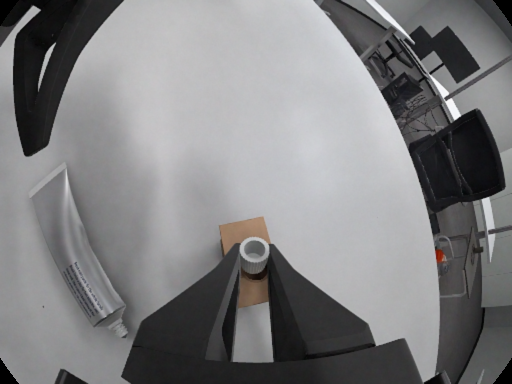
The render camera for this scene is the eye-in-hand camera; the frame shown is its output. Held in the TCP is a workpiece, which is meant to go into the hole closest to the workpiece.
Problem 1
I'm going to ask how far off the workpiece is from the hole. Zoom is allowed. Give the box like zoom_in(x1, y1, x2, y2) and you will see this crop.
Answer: zoom_in(210, 200, 310, 300)
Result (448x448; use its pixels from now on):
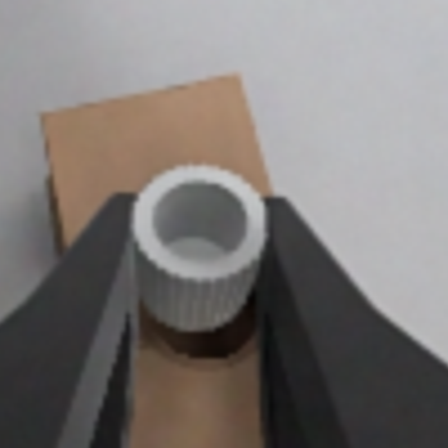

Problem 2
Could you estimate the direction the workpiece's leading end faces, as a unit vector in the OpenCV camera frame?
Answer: [-0.07, 0.73, 0.68]

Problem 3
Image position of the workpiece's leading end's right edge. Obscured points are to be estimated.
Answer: (248, 285)

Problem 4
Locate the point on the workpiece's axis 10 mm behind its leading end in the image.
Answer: (197, 246)

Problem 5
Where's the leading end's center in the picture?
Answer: (192, 284)

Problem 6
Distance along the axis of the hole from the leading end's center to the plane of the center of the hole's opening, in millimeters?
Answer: Hard to tell from nearly end-on: roughly 5 to 20 mm. A look from the side would help.

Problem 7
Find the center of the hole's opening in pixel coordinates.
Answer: (206, 301)

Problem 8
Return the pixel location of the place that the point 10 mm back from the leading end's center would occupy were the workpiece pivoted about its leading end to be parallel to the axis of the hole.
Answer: (194, 270)

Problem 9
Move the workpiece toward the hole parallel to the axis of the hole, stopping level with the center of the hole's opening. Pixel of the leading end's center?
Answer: (191, 297)

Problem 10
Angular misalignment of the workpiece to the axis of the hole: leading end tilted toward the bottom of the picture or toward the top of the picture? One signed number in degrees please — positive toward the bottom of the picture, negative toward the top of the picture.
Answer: 18

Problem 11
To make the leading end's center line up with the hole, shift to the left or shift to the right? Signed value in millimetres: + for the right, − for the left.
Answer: 2

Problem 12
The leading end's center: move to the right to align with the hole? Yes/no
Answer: Yes

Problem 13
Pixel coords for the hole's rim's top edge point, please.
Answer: (206, 244)

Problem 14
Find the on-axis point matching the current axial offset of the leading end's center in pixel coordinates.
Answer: (209, 289)

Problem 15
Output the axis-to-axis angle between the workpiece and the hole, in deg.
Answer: 18
